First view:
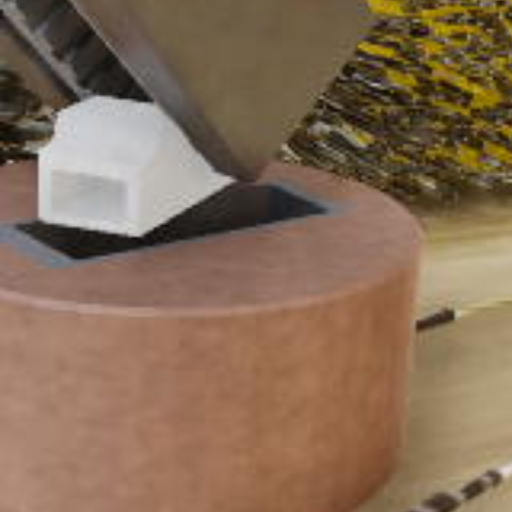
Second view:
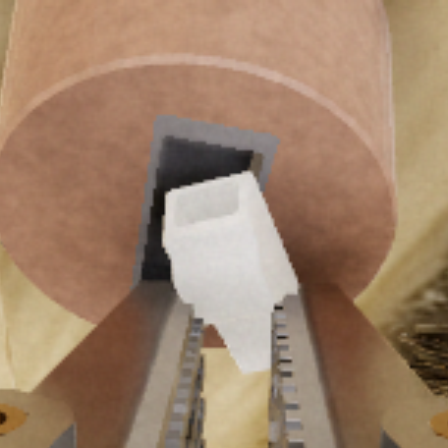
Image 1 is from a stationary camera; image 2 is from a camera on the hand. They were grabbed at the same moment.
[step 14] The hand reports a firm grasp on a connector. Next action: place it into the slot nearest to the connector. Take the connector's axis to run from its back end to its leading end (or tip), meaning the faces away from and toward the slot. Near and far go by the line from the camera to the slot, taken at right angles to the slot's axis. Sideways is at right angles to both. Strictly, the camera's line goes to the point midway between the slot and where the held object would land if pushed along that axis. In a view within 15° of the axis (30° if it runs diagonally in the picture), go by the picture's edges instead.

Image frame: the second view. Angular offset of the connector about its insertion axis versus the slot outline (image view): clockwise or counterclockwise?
counterclockwise

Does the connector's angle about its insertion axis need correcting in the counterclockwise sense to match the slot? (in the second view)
No.

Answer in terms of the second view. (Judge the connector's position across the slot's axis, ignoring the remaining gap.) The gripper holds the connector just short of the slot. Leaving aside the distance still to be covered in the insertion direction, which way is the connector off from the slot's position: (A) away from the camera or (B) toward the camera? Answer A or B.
A

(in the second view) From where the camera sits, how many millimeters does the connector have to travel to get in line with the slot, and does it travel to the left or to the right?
6 mm, to the left

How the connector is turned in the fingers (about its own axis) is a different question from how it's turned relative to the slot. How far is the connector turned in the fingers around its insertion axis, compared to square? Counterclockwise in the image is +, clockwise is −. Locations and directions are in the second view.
19°

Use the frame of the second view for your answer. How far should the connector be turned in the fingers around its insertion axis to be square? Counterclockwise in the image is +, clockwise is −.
-19°

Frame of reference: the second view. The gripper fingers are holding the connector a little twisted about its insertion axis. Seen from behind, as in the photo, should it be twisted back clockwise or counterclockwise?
Clockwise
